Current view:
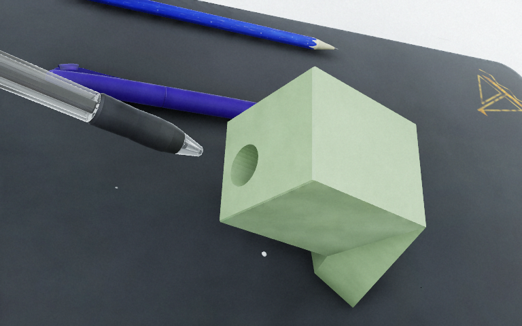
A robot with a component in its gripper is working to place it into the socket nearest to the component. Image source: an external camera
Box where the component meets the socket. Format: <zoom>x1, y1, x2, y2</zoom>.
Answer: <zoom>80, 70, 280, 270</zoom>
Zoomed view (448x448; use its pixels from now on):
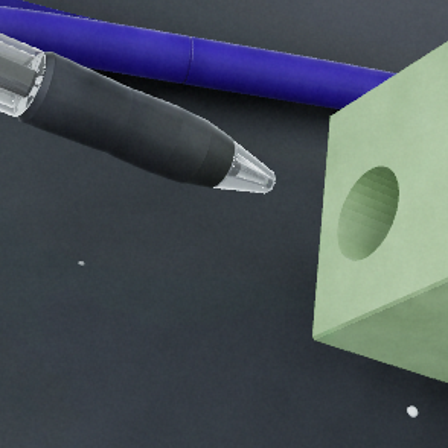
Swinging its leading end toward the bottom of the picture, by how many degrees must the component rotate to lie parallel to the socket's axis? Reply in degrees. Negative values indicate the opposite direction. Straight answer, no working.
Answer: -1
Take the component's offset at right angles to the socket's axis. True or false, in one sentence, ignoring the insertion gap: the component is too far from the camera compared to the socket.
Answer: True, it is too far from the camera.
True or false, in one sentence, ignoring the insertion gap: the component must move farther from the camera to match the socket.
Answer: False, it must not move farther from the camera.
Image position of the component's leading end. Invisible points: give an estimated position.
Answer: [269, 183]
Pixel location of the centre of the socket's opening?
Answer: [367, 213]
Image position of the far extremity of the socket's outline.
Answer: [343, 203]
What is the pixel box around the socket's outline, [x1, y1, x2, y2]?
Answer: [337, 166, 399, 260]
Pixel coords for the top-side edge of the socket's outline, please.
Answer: [386, 166]
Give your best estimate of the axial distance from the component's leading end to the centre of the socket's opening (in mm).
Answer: 13.6 mm
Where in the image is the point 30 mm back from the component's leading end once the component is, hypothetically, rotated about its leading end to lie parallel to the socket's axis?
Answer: [94, 113]
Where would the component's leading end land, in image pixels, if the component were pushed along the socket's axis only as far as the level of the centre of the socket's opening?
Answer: [339, 210]
